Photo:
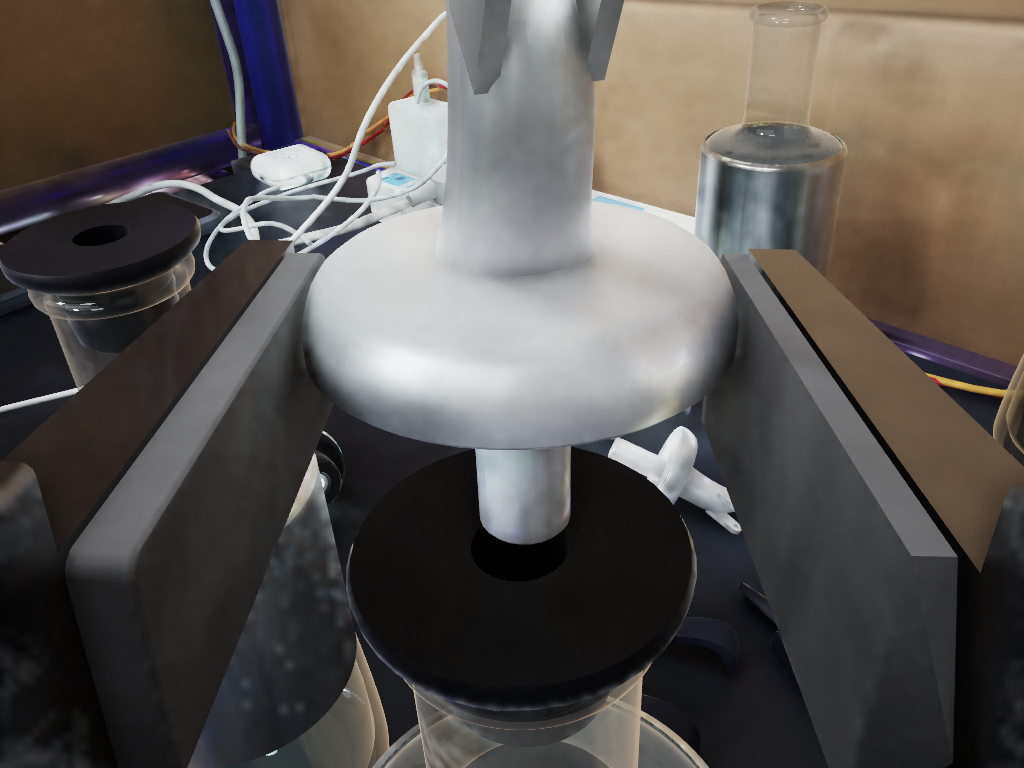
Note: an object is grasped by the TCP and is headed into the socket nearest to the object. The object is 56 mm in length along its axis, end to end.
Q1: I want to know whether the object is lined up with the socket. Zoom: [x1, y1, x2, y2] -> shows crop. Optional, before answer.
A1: [280, 258, 790, 768]
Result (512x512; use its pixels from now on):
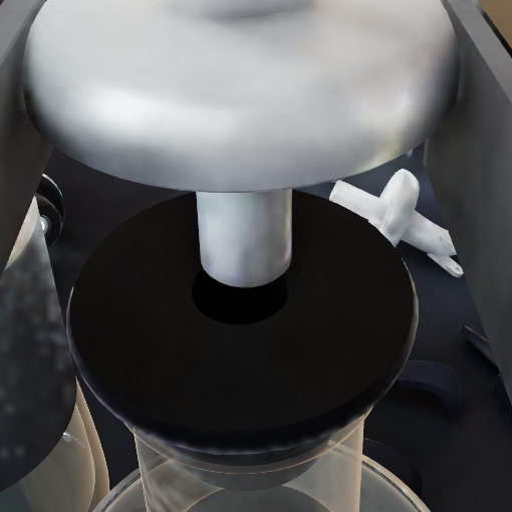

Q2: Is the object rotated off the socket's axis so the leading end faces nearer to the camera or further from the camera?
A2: Nearer

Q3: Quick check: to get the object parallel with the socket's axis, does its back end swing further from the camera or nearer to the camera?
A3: Nearer

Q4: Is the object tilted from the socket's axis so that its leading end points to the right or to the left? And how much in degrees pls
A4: Left, 1°

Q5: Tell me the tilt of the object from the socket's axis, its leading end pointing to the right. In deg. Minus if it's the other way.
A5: -1

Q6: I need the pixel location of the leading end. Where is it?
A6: [246, 261]

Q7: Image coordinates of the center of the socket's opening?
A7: [240, 288]

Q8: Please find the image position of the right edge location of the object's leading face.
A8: [291, 259]

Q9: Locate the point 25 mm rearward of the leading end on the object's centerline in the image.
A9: [238, 9]

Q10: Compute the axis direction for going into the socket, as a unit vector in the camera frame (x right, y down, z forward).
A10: [0.05, 0.84, 0.55]

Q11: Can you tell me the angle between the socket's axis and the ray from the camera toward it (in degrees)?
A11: 46°

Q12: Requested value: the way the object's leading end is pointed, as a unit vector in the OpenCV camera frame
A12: [0.03, 0.87, 0.48]

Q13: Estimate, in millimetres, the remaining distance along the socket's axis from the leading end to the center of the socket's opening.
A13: 3.3 mm

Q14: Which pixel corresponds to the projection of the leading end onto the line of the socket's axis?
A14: [239, 262]

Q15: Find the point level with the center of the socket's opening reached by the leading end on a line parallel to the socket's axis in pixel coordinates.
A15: [247, 287]

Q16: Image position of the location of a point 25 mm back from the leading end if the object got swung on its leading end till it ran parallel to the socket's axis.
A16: [233, 19]
